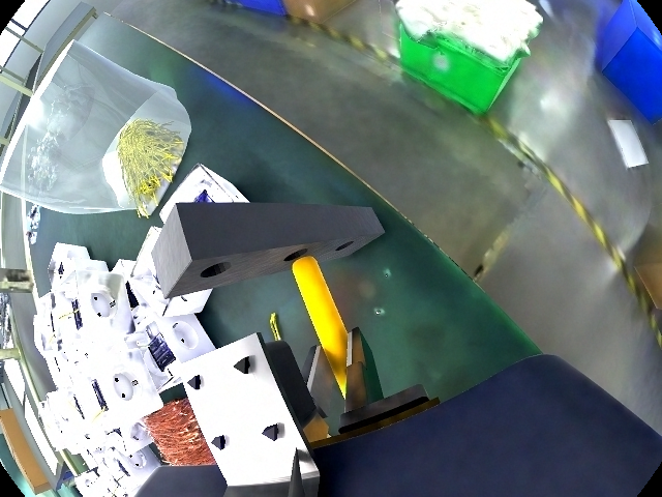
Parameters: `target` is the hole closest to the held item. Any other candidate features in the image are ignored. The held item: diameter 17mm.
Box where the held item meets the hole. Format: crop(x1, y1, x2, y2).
crop(240, 220, 390, 370)
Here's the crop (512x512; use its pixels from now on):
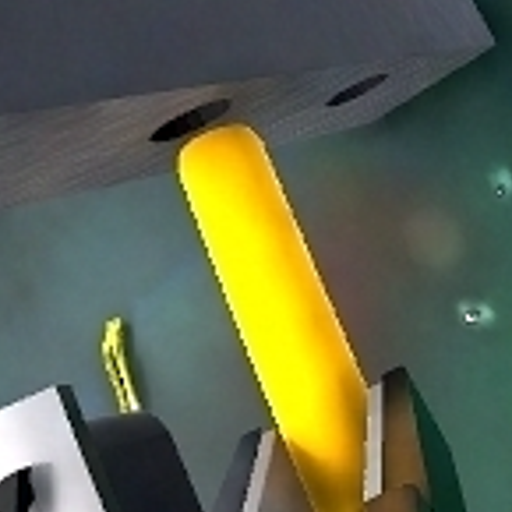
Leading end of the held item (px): (215, 145)
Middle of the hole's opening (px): (191, 121)
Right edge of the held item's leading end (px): (254, 129)
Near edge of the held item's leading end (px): (209, 130)
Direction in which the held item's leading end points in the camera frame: [-0.38, -0.84, 0.39]
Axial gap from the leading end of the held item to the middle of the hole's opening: 6 mm
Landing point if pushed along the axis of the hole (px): (202, 116)

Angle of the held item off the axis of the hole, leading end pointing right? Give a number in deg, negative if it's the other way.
+4

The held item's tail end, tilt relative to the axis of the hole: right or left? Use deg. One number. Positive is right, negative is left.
-4

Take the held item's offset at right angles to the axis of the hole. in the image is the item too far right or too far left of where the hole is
too far right

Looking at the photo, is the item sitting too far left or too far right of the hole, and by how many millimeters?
Too far right, 2 mm

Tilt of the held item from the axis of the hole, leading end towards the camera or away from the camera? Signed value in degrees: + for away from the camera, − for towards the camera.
+11

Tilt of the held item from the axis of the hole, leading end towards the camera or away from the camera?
Away

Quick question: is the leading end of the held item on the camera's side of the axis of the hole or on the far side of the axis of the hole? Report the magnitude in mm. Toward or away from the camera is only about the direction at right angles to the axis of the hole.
Can't tell exactly from this view: somewhere between 4 mm to the camera's side and 9 mm to the far side. I'd look again from closer, or from another side.
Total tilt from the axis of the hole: 12°
